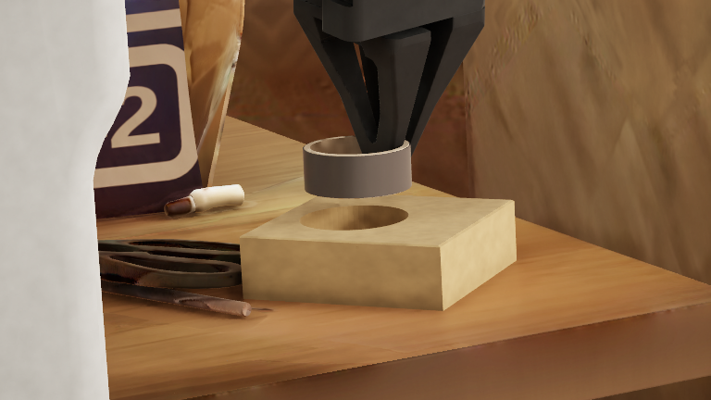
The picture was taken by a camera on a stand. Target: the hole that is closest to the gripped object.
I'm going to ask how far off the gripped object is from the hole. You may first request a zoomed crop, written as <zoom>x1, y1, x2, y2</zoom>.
<zoom>260, 70, 480, 290</zoom>
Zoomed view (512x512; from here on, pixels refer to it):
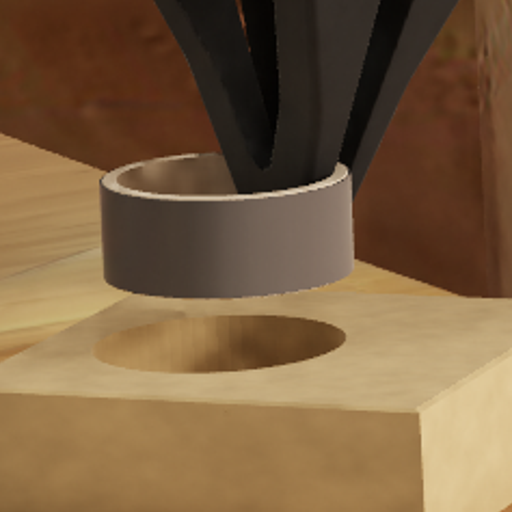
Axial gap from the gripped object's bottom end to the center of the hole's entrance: 11.1 mm
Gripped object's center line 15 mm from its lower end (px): (225, 191)
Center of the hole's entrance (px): (218, 343)
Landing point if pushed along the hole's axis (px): (232, 334)
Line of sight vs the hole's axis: 77°
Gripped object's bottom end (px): (228, 273)

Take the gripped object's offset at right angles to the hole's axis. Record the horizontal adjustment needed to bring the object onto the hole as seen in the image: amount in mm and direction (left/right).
2.4 mm left
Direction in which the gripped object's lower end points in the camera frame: [0.04, 0.98, 0.21]

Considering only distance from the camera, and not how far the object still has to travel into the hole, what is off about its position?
It is too far from the camera

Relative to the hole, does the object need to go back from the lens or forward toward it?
Forward toward the lens, 6.3 mm.
